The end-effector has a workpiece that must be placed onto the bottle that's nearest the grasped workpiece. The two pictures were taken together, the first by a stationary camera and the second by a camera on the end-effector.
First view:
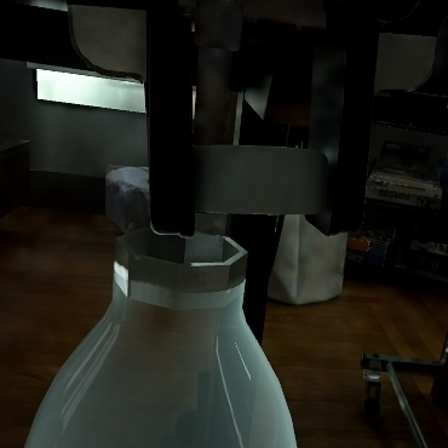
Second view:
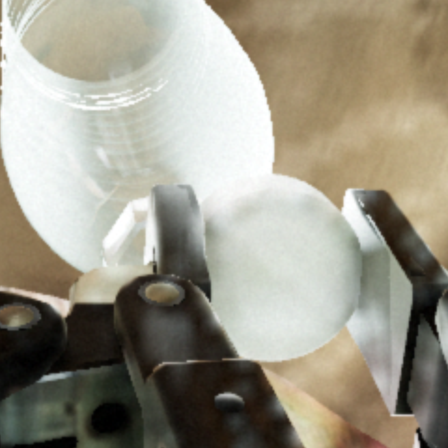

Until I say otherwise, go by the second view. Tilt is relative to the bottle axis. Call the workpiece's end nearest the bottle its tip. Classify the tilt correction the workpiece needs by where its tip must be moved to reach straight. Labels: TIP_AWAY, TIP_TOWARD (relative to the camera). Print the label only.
TIP_TOWARD

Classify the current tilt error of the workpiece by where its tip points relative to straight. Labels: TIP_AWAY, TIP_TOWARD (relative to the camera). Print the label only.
TIP_AWAY

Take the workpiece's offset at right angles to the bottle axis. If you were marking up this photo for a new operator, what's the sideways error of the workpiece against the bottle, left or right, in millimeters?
Right, 15.3 mm

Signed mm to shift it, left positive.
15.3 mm

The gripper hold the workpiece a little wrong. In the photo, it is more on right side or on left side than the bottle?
Right side

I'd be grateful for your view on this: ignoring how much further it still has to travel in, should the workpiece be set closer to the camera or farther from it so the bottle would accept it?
farther

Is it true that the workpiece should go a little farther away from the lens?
Yes
